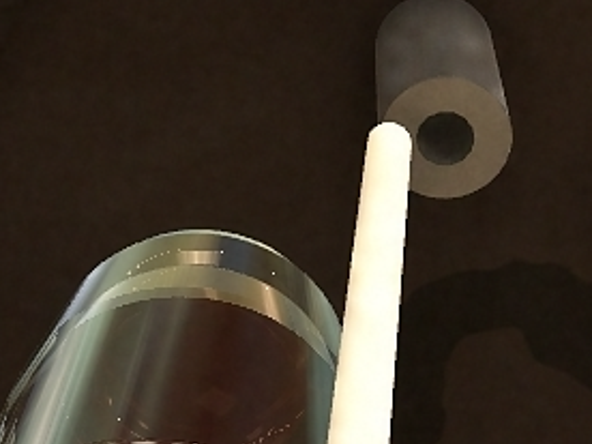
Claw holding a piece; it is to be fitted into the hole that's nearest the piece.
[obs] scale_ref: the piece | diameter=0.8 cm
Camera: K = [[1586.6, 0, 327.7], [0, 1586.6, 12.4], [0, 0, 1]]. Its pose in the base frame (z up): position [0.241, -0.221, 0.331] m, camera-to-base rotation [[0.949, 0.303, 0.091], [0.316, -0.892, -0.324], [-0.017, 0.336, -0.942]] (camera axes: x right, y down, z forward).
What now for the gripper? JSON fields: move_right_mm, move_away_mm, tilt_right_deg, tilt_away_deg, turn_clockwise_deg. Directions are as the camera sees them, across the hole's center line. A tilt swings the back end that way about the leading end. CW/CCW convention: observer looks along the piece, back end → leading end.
{"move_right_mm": 10.4, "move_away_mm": 3.9, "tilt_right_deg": 4, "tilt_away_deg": -2, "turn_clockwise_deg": 0}
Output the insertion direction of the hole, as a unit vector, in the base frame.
[0.00, 0.00, -1.00]
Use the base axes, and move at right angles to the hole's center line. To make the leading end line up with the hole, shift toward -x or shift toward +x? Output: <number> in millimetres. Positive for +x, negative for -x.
11.1
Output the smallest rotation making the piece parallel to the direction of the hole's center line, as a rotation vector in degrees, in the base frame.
[-3, 3, 0]
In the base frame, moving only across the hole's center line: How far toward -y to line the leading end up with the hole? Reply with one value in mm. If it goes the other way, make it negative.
-0.6
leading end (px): [389, 142]
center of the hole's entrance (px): [445, 138]
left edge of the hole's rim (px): [415, 141]
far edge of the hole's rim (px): [447, 165]
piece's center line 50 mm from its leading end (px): [374, 285]
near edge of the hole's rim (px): [442, 111]
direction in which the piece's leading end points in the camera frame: [0.08, -0.37, 0.93]
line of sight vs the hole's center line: 24 degrees
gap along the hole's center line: 8.2 mm
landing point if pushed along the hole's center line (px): [388, 124]
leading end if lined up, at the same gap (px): [447, 157]
